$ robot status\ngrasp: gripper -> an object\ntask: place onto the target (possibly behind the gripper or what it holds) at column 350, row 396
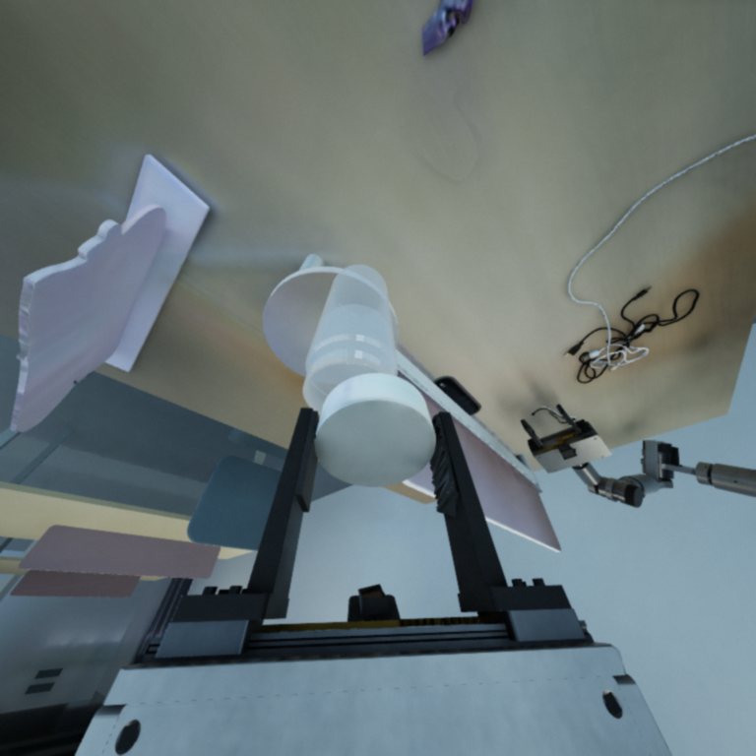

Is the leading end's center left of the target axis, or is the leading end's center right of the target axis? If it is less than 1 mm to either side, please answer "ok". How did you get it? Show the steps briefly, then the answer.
Leading end at (374, 418), target at (350, 396)
Gap along the axis ≈ 17.2 mm
Pushed straight on, it lands at (374, 398)
Its miss has a component of 24.6 px right
Scale that way ≈ 1.42 px/mm
Offset = 24.6 / 1.42 = 17.3 mm
Final answer: Right
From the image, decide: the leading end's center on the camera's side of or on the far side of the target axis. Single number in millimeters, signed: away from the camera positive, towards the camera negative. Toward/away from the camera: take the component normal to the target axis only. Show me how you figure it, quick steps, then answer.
Leading end at (374, 418), target at (350, 396)
Gap along the axis ≈ 17.2 mm
Pushed straight on, it lands at (374, 398)
Its miss has a component of 1.5 px away from the camera
Scale that way ≈ 0.92 px/mm
Offset = 1.5 / 0.92 = 1.6 mm
Final answer: 1.6
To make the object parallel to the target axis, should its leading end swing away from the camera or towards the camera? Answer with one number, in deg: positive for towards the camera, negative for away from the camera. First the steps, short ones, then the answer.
If it were straight, the object would be seen about 55° from end-on
It's seen about 40° from end-on
Its back end leans 55 - 40 = 15° towards the camera, so its leading end points away from the camera
Final answer: 15
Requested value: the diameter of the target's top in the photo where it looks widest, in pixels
92 px
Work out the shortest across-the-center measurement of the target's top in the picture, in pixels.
60 px
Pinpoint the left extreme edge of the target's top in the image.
(302, 395)
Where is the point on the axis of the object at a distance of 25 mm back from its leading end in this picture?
(376, 447)
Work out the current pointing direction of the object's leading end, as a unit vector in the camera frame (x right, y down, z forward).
[-0.04, -0.50, 0.86]
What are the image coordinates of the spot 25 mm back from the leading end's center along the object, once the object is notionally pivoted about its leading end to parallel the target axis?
(375, 454)
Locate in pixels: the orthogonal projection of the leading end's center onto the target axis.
(348, 416)
